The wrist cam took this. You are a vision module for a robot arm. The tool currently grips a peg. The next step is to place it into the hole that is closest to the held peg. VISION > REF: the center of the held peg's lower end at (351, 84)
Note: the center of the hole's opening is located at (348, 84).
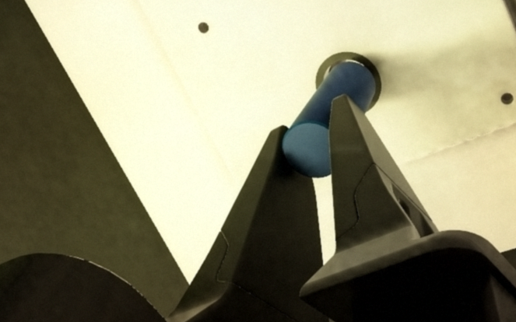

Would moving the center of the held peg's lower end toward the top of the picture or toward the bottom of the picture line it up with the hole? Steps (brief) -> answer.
Leading end at (351, 84), hole at (348, 84)
Gap along the axis ≈ 6.2 mm
Pushed straight in, it lands at (354, 79)
Its miss has a component of 5.3 px toward the top of the picture
Scale that way ≈ 2.9 px/mm
Offset = 5.3 / 2.9 = 1.8 mm
Answer: Down
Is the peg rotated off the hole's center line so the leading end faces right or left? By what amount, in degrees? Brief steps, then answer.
Leading end at (351, 84)
30 mm back along its center line: (329, 121)
If it were straight, that would be at (331, 114)
The difference has a component of 1.5 px left
At about 3.51 px/mm, that's 1.5 / 3.51 = 0.4 mm
Its back end leans asin(0.4 / 30) = 1° that way, so its leading end points right
Answer: Right, 1°
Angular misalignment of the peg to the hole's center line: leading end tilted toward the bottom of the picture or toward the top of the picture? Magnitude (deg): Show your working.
Leading end at (351, 84)
30 mm back along its center line: (329, 121)
If it were straight, that would be at (331, 114)
The difference has a component of 6.7 px toward the bottom of the picture
At about 3.38 px/mm, that's 6.7 / 3.38 = 2.0 mm
Its back end leans asin(2.0 / 30) = 4° that way, so its leading end points toward the top of the picture
Answer: Up, 4°
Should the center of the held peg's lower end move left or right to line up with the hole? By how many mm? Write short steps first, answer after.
Leading end at (351, 84), hole at (348, 84)
Gap along the axis ≈ 6.2 mm
Pushed straight in, it lands at (354, 79)
Its miss has a component of 6.5 px right
Scale that way ≈ 2.97 px/mm
Offset = 6.5 / 2.97 = 2.2 mm
Answer: Left, 2.2 mm
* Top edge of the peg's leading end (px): (351, 61)
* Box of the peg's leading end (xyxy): [326, 61, 375, 108]
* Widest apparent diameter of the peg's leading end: 50 px
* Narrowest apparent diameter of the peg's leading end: 46 px
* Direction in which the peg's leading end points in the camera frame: [0.23, -0.38, 0.89]
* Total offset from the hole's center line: 2.8 mm
